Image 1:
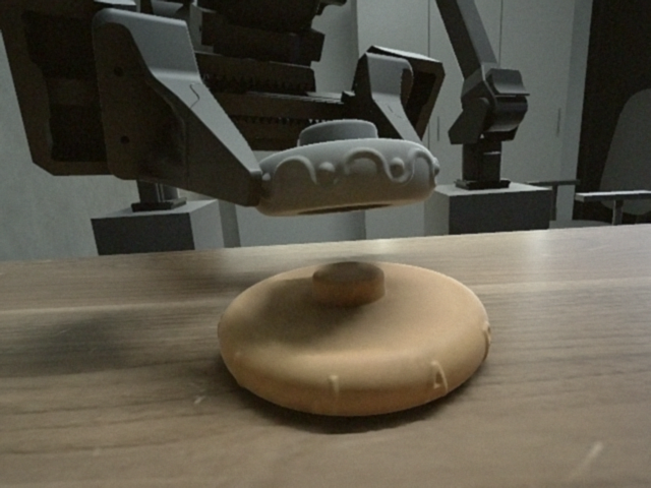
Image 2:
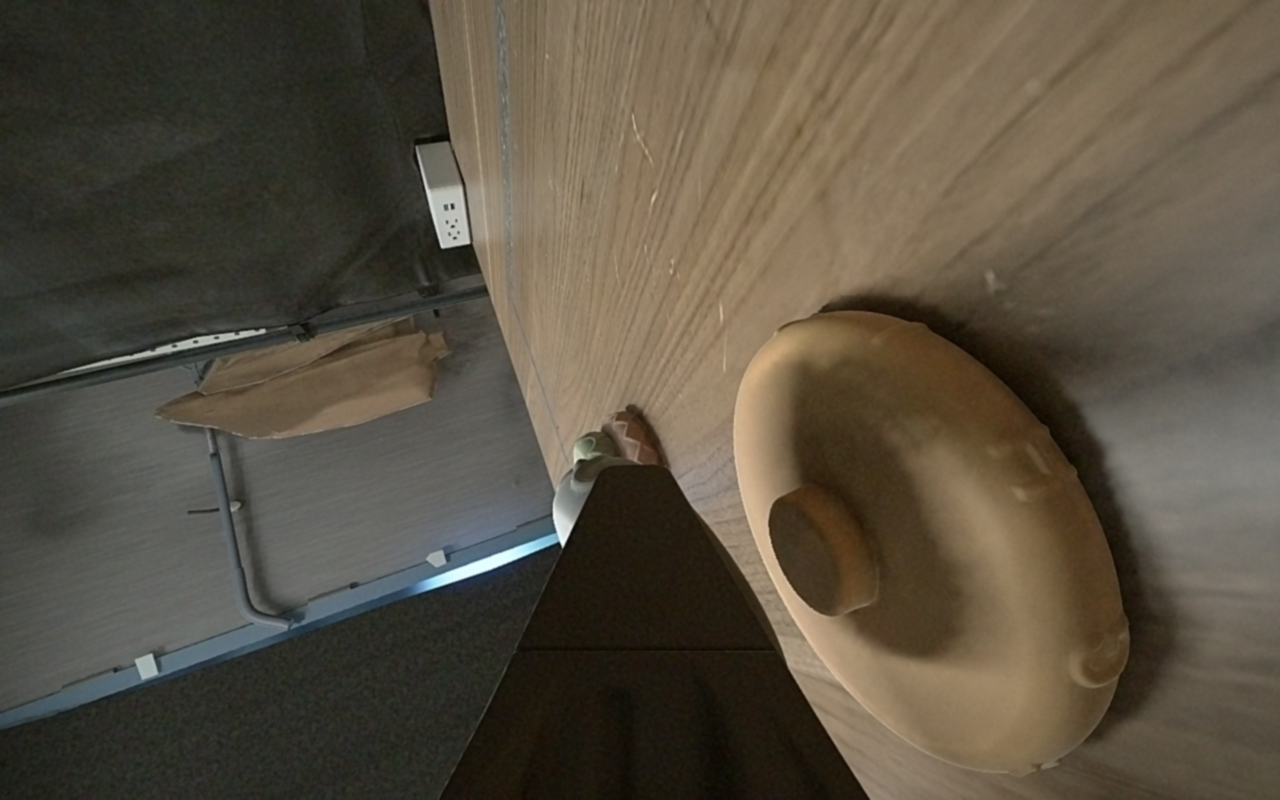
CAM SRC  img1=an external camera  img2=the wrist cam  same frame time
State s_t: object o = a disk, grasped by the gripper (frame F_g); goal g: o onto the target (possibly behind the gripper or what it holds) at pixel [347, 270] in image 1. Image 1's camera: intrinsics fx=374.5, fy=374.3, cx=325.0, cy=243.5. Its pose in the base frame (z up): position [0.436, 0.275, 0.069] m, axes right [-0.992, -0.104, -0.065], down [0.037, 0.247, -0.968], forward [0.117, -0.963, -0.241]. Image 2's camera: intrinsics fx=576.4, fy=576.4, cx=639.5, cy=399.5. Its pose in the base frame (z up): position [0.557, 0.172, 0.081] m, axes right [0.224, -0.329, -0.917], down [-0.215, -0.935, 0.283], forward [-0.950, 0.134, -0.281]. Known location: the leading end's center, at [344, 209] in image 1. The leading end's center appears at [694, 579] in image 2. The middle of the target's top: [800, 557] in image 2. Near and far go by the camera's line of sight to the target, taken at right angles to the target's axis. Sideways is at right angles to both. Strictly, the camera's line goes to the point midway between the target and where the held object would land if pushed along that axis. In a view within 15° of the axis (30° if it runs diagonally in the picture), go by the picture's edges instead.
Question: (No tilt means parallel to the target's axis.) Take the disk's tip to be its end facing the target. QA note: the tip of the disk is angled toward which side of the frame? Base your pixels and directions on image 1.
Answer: Right
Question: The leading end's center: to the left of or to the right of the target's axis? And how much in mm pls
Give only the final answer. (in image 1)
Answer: 0.0 mm
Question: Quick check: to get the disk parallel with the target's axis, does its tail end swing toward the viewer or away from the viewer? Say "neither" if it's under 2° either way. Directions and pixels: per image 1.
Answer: Toward
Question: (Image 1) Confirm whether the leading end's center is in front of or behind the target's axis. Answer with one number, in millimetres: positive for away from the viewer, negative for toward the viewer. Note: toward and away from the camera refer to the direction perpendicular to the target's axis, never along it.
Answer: -4.1
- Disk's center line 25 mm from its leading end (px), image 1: [337, 134]
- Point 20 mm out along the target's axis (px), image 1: [344, 215]
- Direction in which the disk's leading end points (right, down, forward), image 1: [0.09, 1.00, 0.04]
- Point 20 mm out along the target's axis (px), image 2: [714, 594]
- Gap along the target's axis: 22.8 mm
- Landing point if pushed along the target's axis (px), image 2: [792, 538]
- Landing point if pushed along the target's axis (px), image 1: [347, 274]
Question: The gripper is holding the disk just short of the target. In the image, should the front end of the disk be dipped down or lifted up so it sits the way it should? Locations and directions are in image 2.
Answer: down
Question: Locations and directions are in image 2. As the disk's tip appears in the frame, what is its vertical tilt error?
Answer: Tip tilted up
